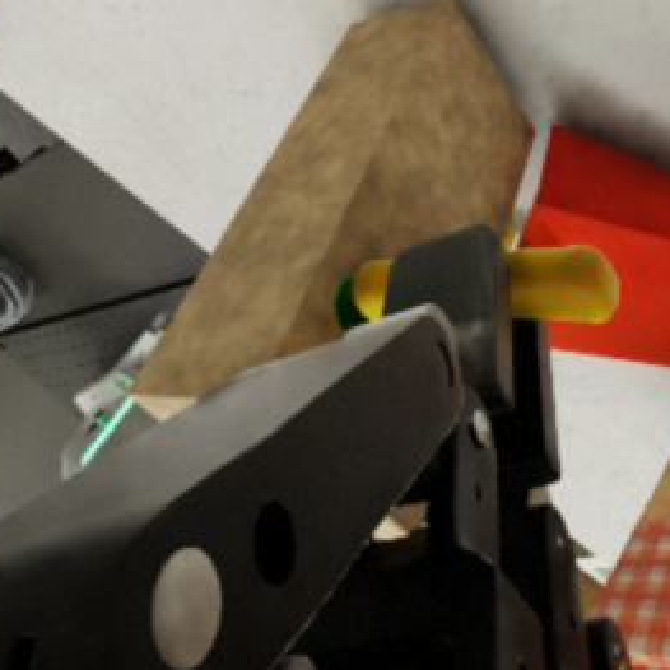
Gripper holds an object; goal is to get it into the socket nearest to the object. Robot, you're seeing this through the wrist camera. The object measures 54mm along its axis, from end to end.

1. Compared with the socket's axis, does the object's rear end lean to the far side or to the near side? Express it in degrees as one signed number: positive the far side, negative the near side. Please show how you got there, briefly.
If it were straight, the object would be seen about 50° from end-on
It's seen about 49° from end-on
Its rear end leans 50 - 49 = 1° to the near side, so its leading end points to the far side
So: -1

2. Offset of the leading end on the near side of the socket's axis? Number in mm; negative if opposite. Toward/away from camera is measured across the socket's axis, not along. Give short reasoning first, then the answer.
Leading end at x=367, y=294, socket at x=359, y=310
Gap along the axis ≈ 0.9 mm
Pushed straight in, it lands at x=364, y=294
Its miss has a component of 4.5 px to the far side
Scale that way ≈ 3.09 px/mm
Offset = 4.5 / 3.09 = 1.5 mm
So: -1.5

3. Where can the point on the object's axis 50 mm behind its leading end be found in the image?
x=585, y=285

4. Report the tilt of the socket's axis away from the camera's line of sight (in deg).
49°

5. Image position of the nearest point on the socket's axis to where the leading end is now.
x=363, y=310
